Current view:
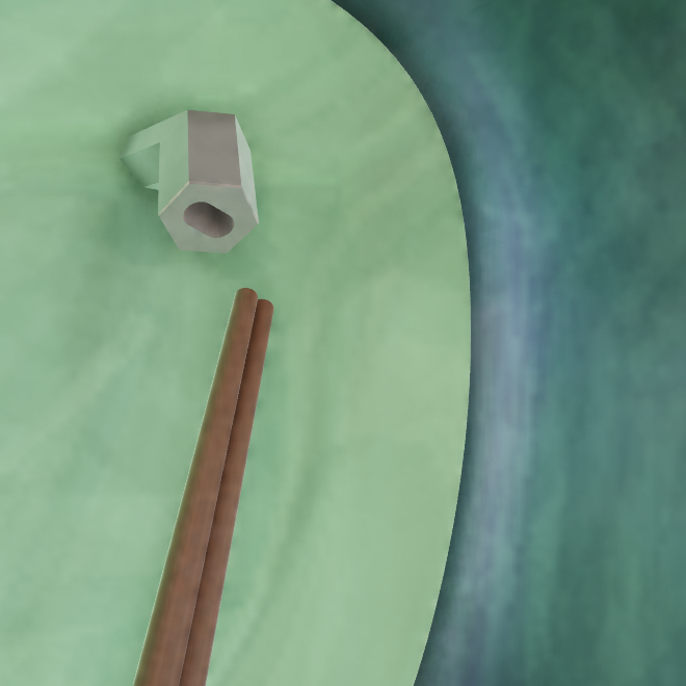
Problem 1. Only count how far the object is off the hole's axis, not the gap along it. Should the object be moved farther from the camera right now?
No

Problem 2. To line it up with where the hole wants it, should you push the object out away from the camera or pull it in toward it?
Pull in

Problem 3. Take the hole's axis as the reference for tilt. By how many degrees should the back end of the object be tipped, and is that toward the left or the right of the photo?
13.7°, toward the right.

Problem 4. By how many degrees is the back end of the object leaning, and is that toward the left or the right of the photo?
13.7°, toward the left.

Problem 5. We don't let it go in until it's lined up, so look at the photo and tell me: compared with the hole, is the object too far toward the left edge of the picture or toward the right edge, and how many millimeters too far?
Toward the right edge, 7.3 mm

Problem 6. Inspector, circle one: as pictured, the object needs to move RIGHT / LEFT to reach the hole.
Left

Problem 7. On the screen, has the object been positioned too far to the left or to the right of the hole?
It has been positioned too far to the right.
